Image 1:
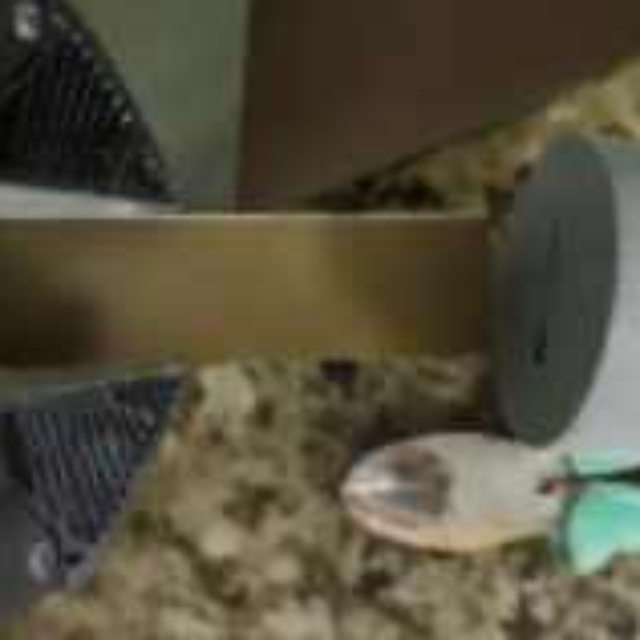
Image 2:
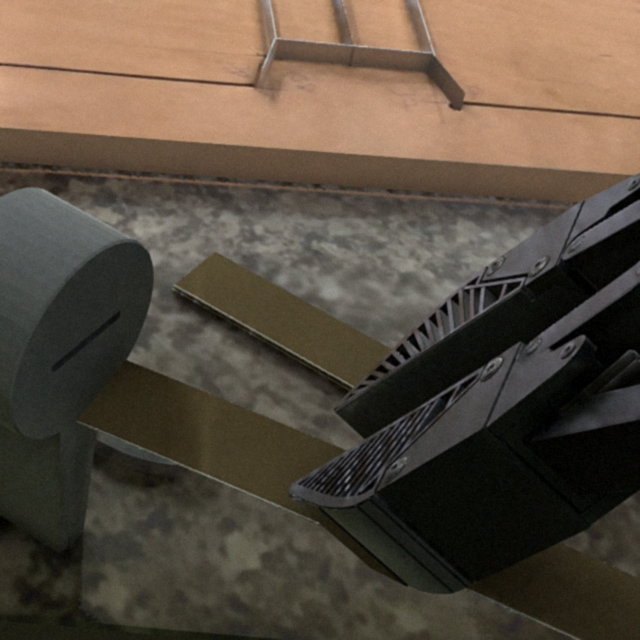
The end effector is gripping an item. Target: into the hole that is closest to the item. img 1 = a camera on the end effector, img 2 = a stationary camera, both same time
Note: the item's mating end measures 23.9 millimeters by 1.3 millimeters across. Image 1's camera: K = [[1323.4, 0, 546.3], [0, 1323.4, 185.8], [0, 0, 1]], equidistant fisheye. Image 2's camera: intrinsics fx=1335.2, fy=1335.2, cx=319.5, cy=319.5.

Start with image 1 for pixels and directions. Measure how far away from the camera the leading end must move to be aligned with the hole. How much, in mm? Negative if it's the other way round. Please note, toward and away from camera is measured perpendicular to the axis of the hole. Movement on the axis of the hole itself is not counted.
-13
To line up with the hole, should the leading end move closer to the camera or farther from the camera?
Closer
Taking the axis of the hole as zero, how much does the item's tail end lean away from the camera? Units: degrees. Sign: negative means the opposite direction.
0
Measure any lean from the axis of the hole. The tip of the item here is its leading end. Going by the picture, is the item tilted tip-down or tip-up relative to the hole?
tip-up
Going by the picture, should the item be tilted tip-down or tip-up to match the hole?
tip-down
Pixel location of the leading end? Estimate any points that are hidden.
(490, 283)
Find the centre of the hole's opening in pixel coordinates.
(548, 289)
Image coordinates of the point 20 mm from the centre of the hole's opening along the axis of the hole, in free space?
(431, 272)
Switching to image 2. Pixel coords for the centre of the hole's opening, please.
(86, 341)
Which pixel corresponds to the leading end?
(102, 390)
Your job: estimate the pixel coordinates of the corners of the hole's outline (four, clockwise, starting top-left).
(52, 366), (120, 309), (119, 317), (51, 374)
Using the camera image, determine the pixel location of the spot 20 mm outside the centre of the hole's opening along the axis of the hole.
(156, 382)
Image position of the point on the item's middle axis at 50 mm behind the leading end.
(293, 473)
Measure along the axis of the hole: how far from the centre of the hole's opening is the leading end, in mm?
5 mm
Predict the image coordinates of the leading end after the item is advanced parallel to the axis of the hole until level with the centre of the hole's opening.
(83, 379)
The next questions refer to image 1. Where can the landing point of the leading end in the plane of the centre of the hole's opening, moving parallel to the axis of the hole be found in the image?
(520, 287)
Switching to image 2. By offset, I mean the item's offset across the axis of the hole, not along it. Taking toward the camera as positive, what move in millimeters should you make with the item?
10 mm
